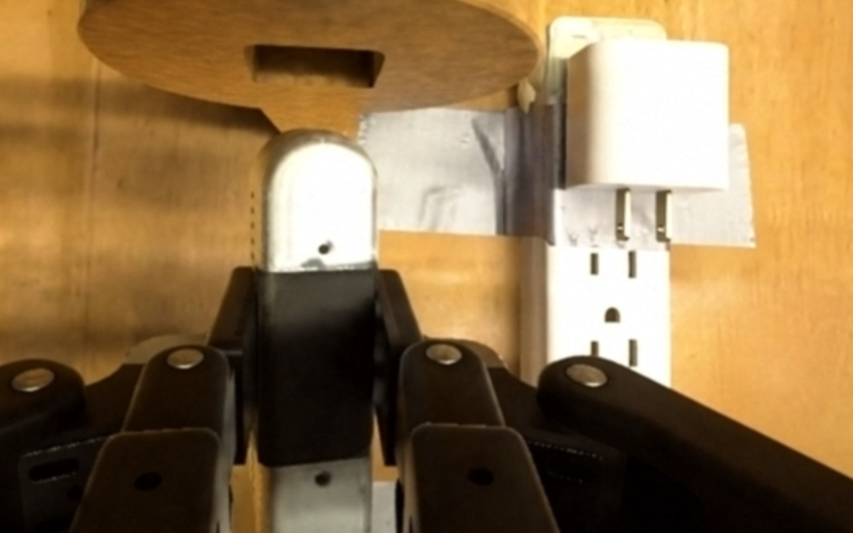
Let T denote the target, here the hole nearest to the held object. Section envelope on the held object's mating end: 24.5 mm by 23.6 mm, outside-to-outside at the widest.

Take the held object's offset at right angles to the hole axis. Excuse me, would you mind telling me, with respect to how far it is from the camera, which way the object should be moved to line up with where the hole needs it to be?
Farther from the camera
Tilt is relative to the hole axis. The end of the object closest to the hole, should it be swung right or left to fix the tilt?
It should be swung right.
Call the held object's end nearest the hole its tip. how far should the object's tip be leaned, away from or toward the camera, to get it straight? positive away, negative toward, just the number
+11°
